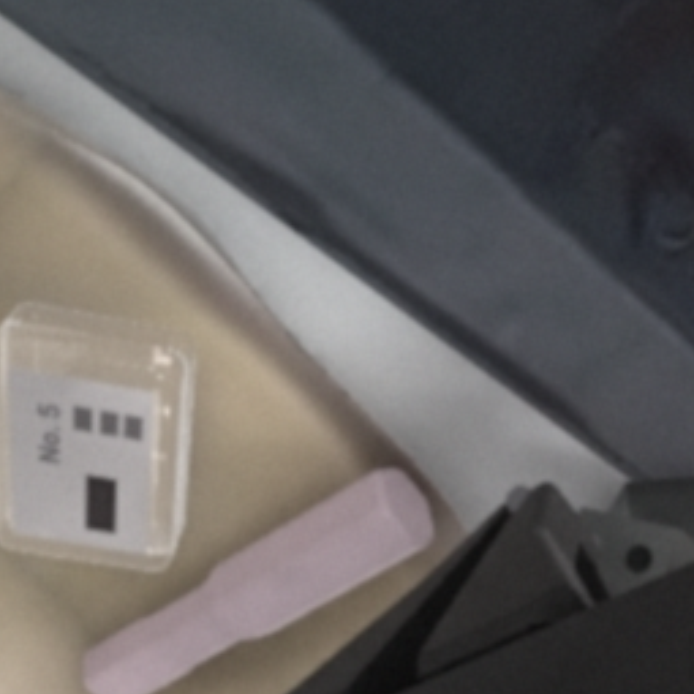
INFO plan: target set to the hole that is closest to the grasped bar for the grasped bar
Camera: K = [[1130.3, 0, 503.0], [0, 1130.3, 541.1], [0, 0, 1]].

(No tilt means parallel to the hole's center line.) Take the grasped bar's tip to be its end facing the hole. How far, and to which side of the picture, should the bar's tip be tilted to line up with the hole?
5° to the left

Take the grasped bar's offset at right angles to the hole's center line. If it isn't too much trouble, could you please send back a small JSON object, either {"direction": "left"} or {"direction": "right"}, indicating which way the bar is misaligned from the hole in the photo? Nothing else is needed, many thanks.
{"direction": "left"}

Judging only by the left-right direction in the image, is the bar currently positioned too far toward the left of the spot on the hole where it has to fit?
Yes

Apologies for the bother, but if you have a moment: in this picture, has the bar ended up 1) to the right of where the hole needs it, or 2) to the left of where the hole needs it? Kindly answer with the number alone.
2

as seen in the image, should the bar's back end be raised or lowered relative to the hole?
it should be lowered.

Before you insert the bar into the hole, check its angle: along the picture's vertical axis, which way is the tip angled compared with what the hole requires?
Down

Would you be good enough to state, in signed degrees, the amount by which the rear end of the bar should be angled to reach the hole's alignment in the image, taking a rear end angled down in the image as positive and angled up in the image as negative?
+4°
